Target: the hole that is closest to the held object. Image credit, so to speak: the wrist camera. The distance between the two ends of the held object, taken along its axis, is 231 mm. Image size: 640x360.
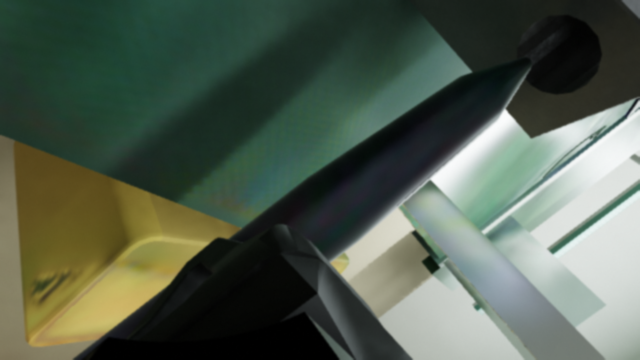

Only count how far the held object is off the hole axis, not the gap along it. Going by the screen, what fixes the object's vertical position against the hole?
Bring it lower

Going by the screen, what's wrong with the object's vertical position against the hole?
It's high

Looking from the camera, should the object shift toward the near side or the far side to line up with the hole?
Near side

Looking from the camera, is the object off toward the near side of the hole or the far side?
Far side

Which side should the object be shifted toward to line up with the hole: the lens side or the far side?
the lens side
